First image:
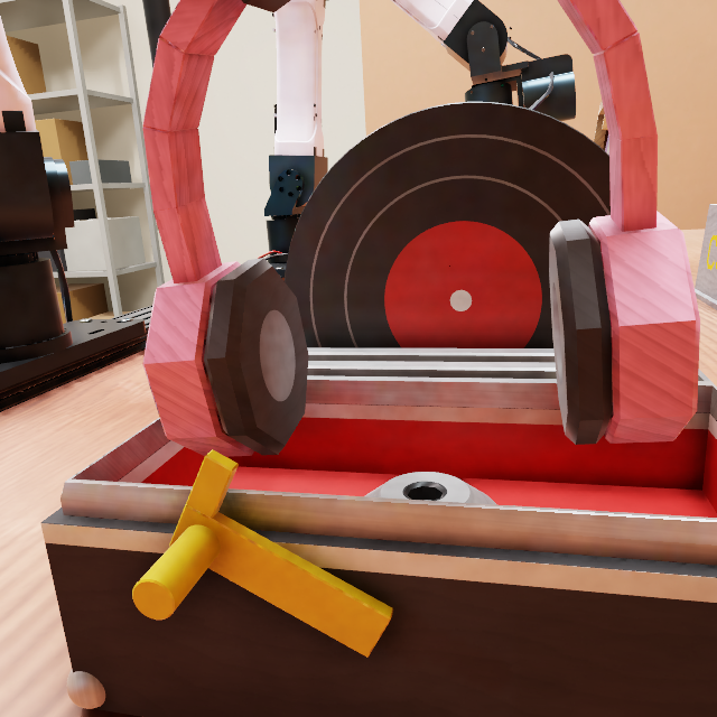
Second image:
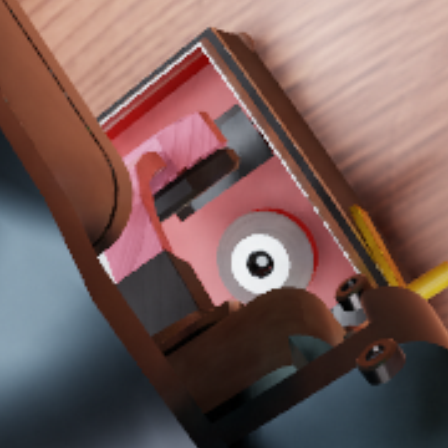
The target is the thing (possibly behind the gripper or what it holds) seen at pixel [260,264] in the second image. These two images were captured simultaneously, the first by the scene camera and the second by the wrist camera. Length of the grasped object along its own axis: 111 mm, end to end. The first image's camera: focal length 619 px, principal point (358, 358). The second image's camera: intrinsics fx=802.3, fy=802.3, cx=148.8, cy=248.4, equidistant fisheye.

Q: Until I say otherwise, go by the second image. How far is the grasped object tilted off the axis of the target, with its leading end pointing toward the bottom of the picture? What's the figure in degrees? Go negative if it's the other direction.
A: 0.9
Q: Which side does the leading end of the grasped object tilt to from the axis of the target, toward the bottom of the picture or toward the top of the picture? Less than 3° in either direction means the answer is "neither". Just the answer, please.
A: neither
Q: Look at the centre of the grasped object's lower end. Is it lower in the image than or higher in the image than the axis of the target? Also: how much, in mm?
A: 0 mm
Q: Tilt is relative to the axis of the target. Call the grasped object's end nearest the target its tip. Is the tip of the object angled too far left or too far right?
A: Too far left
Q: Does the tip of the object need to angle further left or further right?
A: Further right
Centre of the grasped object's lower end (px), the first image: (422, 430)
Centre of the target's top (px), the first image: (424, 491)
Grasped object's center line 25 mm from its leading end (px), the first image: (408, 333)
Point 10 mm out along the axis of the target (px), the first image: (423, 454)
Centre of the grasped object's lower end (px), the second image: (250, 272)
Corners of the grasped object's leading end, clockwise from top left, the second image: (136, 164), (184, 129), (360, 378), (311, 409)
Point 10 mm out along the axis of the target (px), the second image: (253, 269)
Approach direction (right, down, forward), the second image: [0.37, -0.17, 0.91]
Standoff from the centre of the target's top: 16 mm
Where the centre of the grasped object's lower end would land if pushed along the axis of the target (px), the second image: (261, 263)
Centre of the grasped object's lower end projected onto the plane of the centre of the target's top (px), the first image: (424, 492)
